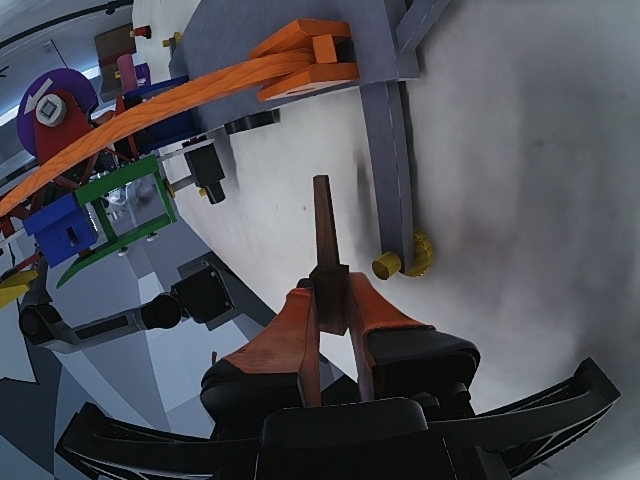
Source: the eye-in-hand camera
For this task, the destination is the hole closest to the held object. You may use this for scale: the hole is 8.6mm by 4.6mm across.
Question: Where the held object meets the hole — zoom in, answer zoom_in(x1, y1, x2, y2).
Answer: zoom_in(180, 30, 410, 260)
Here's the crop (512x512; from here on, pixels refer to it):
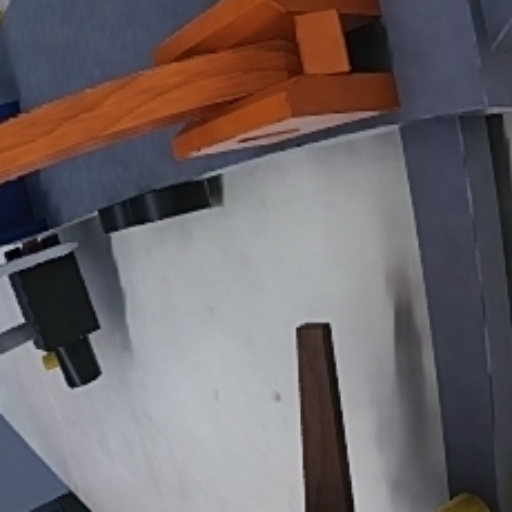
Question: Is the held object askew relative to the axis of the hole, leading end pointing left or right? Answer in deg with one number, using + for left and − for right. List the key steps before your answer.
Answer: Leading end at [313, 324]
30 mm back along its center line: [328, 486]
If it were straight, that would be at [346, 481]
The difference has a component of 19.1 px left
At about 5.45 px/mm, that's 19.1 / 5.45 = 3.5 mm
Its tail end leans asin(3.5 / 30) = 7° that way, so its leading end points right
Answer: -7
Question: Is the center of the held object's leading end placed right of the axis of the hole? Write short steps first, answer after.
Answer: Leading end at [313, 324], hole at [266, 135]
Gap along the axis ≈ 32.0 mm
Pushed straight in, it lands at [270, 135]
Its miss has a component of 4.1 px right
Scale that way ≈ 6.47 px/mm
Offset = 4.1 / 6.47 = 0.6 mm
Answer: Yes
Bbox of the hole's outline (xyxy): [236, 127, 295, 142]
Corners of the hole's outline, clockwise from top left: [236, 140], [294, 127], [295, 130], [240, 142]
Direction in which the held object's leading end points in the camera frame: [-0.09, -0.91, -0.41]
